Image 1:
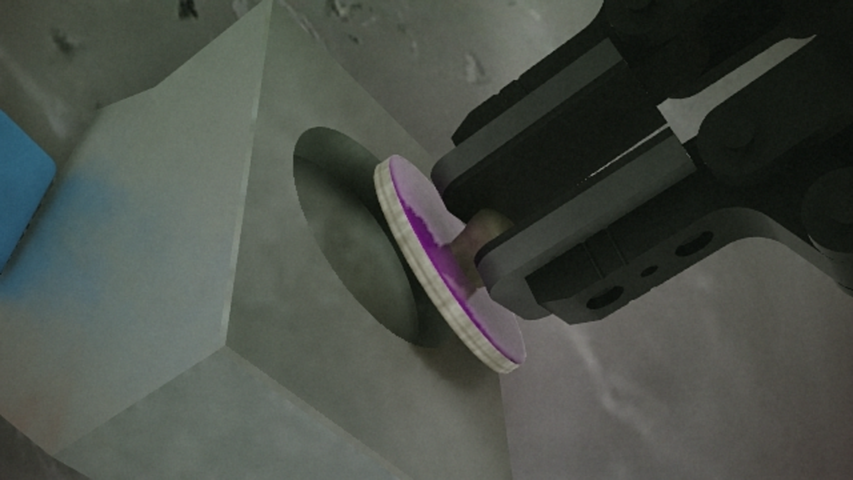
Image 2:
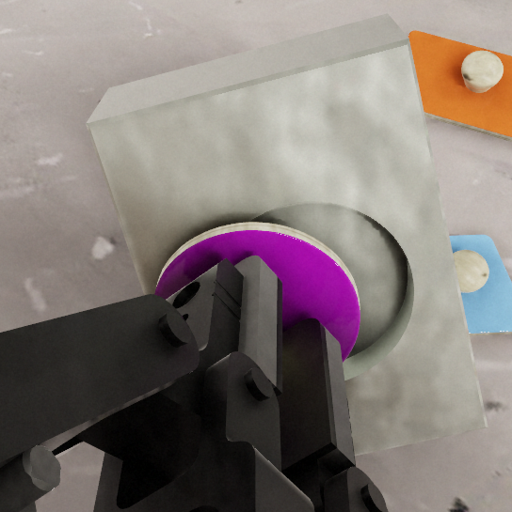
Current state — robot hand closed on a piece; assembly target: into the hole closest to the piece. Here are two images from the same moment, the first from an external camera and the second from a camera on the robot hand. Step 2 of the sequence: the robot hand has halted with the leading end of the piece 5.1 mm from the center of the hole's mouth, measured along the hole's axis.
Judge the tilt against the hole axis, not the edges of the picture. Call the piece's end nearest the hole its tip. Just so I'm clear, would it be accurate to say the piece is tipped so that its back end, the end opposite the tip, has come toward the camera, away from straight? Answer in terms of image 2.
No
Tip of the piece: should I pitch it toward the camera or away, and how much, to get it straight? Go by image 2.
Away, 9.6°
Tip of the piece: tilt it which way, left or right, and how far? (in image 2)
4.0° to the left
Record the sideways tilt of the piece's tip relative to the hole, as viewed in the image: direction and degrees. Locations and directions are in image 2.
Right, 4.0°
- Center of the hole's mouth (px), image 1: (380,234)
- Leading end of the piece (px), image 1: (443,267)
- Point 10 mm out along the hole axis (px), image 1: (425,205)
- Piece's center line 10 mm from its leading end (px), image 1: (491,237)
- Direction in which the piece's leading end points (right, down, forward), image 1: [-0.83, 0.52, 0.21]
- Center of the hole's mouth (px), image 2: (310,297)
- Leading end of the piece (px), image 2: (256,308)
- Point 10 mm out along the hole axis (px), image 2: (313,319)
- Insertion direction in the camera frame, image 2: [0.02, -0.37, 0.93]
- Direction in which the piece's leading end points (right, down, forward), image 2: [0.08, -0.52, 0.85]
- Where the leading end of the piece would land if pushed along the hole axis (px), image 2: (256,297)
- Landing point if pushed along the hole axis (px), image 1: (420,281)
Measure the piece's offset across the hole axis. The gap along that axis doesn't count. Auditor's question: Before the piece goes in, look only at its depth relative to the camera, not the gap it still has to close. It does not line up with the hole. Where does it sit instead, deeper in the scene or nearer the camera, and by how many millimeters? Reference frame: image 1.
Deeper in the scene, 4 mm
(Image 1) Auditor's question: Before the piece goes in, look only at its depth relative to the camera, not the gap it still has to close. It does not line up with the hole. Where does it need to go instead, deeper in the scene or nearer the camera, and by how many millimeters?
Nearer the camera, 4 mm
